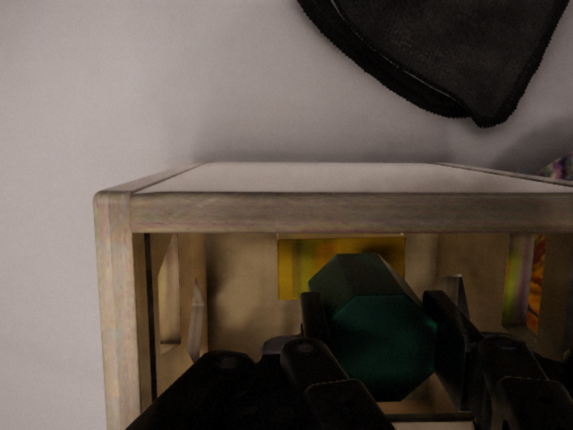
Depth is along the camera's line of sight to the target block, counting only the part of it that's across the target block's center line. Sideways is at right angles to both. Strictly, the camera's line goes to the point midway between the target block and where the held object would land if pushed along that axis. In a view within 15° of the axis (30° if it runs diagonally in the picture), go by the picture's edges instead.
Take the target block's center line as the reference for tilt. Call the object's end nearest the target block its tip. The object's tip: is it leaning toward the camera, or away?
toward
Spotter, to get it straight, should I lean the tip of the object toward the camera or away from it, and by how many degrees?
Away from the camera, 4.1°
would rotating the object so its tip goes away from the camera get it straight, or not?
yes
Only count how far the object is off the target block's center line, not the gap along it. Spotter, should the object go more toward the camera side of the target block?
Yes
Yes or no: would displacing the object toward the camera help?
Yes
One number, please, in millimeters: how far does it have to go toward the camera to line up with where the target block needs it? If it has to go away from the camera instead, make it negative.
+2.0 mm
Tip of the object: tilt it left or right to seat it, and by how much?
Left by 2.4°
